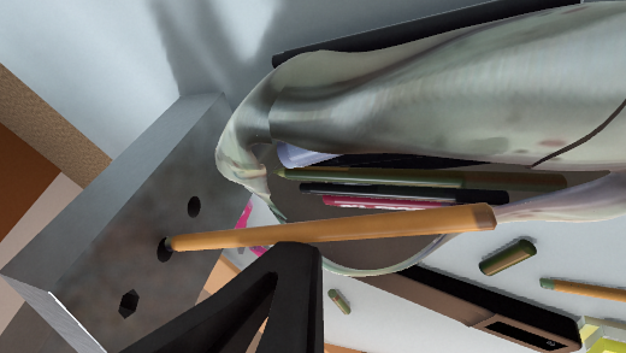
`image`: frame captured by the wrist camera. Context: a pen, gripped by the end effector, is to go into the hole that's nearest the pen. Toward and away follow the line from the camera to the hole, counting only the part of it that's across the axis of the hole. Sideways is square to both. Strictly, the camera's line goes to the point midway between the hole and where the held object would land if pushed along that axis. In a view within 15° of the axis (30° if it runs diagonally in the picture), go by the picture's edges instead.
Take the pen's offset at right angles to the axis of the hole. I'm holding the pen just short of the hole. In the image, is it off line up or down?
up

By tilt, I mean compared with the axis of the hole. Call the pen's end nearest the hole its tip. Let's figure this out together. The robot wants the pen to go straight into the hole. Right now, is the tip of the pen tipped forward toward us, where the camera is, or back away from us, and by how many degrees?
Back away from us, 9 degrees.

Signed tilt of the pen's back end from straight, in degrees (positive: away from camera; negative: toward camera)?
-9°

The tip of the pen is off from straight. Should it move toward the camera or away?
toward

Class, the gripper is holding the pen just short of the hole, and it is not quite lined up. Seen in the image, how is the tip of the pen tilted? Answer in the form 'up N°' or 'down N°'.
down 10°

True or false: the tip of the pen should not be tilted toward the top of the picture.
False

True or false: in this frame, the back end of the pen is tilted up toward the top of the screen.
True
